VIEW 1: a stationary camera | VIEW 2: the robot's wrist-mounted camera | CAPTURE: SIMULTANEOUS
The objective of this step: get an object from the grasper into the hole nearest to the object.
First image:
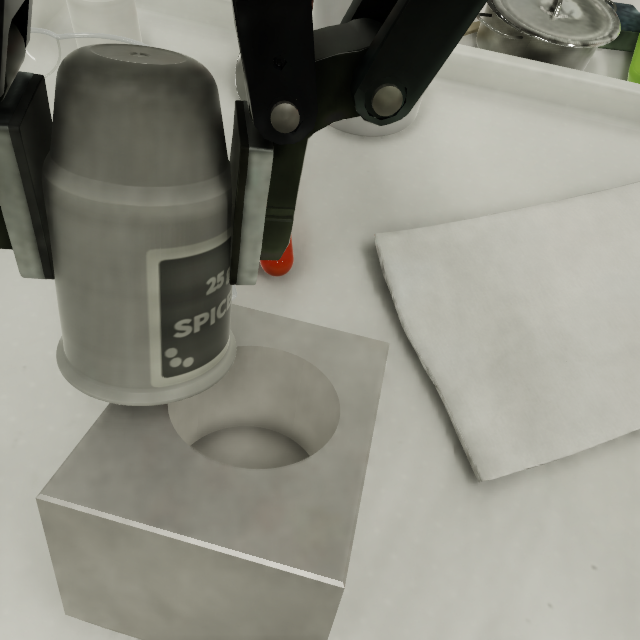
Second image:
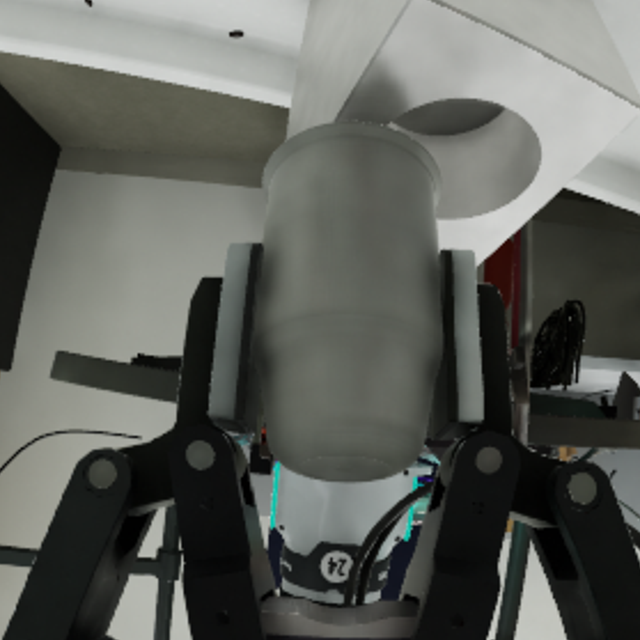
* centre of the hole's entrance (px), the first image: (256, 399)
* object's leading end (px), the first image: (150, 351)
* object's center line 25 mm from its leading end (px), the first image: (147, 269)
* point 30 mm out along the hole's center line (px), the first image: (265, 314)
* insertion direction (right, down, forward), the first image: [-0.15, 0.80, 0.58]
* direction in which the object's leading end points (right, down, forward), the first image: [-0.14, 0.82, 0.56]
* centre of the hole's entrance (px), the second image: (455, 165)
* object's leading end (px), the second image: (352, 184)
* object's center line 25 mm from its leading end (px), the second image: (350, 264)
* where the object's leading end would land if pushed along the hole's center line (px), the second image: (353, 146)
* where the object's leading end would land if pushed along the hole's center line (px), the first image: (152, 389)
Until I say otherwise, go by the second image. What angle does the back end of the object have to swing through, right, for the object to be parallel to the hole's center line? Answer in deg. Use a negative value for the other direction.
0
